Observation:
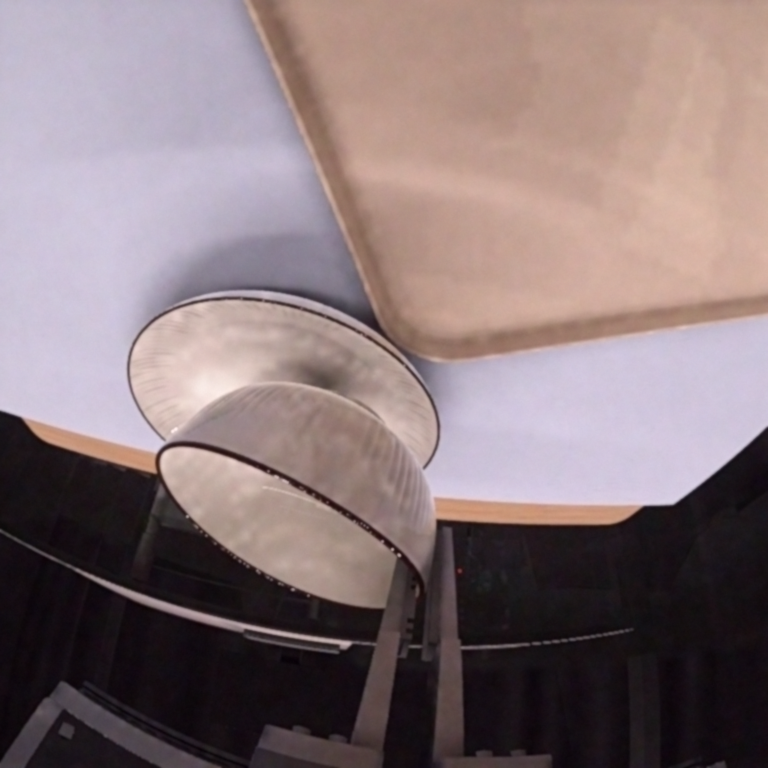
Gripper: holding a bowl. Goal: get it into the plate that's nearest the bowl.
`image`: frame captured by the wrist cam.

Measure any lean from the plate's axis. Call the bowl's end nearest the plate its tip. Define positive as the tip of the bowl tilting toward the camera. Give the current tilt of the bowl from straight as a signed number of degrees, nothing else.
-2.1

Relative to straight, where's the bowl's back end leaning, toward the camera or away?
It's leaning toward the camera.

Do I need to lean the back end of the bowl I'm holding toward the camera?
No.

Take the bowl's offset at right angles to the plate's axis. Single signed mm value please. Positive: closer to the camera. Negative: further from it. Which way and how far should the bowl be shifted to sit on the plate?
-30.2

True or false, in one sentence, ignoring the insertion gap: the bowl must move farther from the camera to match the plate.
True, it must move farther from the camera.

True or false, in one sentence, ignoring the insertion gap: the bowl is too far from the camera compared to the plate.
False, it is not too far from the camera.

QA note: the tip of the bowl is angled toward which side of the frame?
Right

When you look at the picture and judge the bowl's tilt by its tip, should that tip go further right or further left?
The tip should go further left.

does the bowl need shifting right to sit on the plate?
no
